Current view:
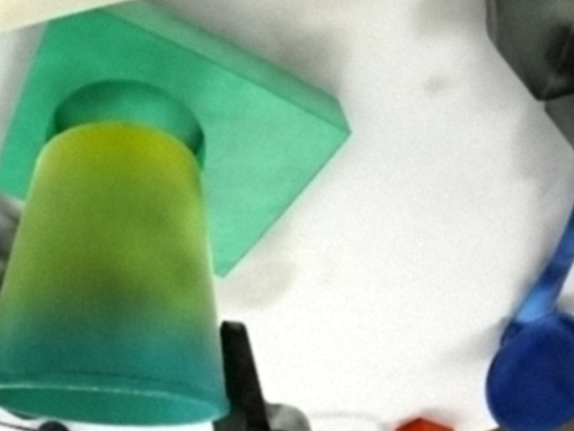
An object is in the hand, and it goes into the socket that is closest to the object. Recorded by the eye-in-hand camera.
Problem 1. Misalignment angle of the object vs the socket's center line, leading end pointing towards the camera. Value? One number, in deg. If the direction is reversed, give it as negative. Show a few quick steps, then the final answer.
If it were straight, the object would be seen about 39° from end-on
It's seen about 56° from end-on
Its back end leans 56 - 39 = 17° farther from the camera, so its leading end points closer to the camera
=> +17
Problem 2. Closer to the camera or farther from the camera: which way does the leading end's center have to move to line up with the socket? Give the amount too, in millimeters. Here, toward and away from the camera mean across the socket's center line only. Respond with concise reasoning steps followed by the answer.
Leading end at [118, 169], socket at [124, 150]
Gap along the axis ≈ 20.3 mm
Pushed straight in, it lands at [125, 133]
Its miss has a component of 16.8 px closer to the camera
Scale that way ≈ 2.29 px/mm
Offset = 16.8 / 2.29 = 7.3 mm
=> farther, 7.3 mm
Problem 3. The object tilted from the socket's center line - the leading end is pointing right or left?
left
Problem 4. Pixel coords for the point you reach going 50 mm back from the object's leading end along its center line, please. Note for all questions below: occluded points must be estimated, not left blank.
[107, 321]
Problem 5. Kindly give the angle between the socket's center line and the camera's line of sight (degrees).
37°
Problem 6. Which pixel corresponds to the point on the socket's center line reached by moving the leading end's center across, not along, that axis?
[117, 187]
